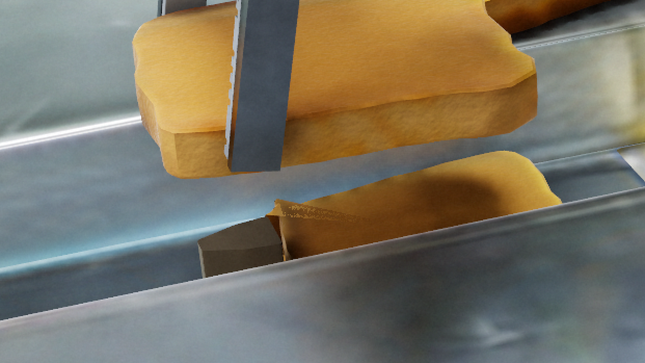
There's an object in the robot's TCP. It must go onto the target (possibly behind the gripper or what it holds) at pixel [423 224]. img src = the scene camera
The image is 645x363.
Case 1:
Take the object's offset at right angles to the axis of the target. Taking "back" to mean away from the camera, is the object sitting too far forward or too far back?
too far forward
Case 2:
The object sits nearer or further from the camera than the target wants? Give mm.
Nearer, 2 mm.
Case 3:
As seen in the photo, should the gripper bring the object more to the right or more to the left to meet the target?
It should bring it more to the right.
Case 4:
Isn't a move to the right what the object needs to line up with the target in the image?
Yes
